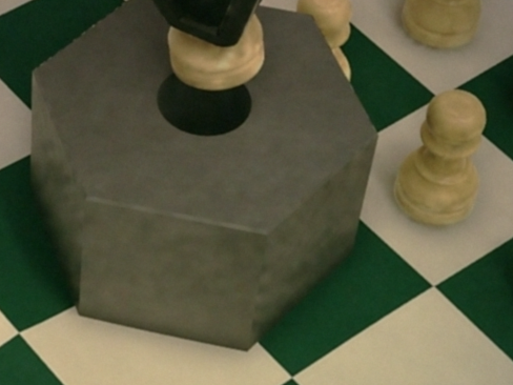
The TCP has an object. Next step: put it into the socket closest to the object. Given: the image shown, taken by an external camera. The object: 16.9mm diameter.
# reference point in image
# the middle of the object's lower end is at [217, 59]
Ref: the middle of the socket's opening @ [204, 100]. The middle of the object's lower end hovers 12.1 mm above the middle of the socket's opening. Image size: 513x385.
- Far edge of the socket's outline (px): [208, 66]
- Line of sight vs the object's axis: 47°
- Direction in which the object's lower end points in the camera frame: [0.11, 0.68, 0.72]
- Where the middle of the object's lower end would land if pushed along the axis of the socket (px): [211, 104]
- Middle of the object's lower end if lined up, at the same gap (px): [209, 55]
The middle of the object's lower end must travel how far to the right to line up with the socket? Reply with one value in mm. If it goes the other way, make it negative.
-1
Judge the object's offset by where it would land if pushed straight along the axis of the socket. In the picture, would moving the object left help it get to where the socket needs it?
Yes
